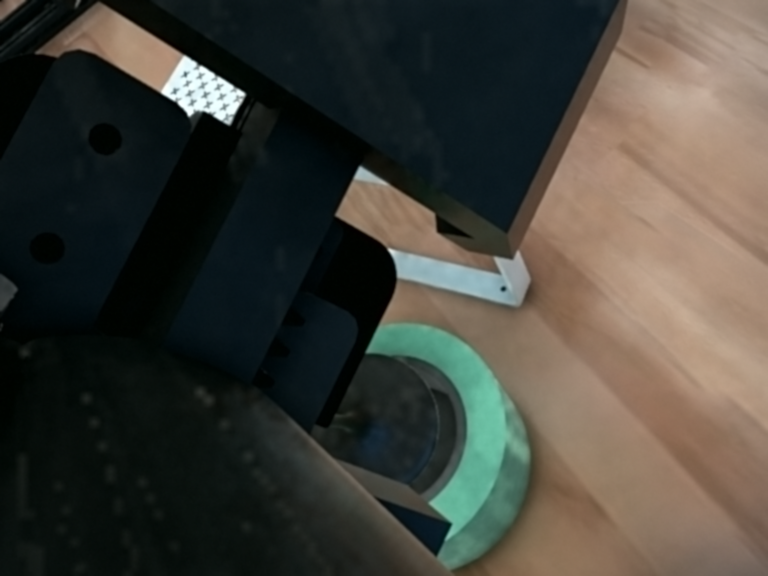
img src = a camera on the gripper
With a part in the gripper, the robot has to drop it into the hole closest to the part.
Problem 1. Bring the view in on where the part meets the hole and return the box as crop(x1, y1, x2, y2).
crop(210, 296, 490, 576)
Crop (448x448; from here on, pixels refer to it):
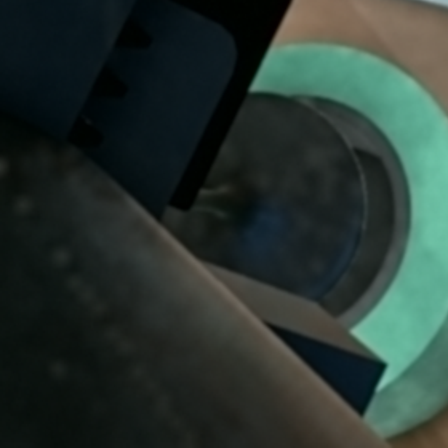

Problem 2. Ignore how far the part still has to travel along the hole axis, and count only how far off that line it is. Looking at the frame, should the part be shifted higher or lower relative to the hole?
Lower

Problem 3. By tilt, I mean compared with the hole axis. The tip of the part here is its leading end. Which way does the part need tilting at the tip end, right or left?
Right

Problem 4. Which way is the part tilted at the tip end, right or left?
Left

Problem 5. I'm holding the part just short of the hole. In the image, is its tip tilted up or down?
Up

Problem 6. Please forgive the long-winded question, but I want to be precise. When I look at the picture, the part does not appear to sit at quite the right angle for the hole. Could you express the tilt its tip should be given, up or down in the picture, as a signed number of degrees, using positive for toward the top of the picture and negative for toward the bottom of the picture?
-15°
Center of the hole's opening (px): (283, 218)
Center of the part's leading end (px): (255, 204)
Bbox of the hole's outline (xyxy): [180, 109, 394, 337]
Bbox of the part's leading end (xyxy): [150, 93, 366, 322]
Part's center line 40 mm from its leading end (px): (213, 200)
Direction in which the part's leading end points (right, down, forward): [0.27, 0.21, 0.94]
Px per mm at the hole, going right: 3.0
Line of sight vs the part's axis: 17°
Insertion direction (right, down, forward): [0.37, 0.44, 0.82]
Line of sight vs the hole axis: 27°
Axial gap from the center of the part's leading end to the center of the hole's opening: 12.9 mm
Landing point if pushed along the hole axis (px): (271, 216)
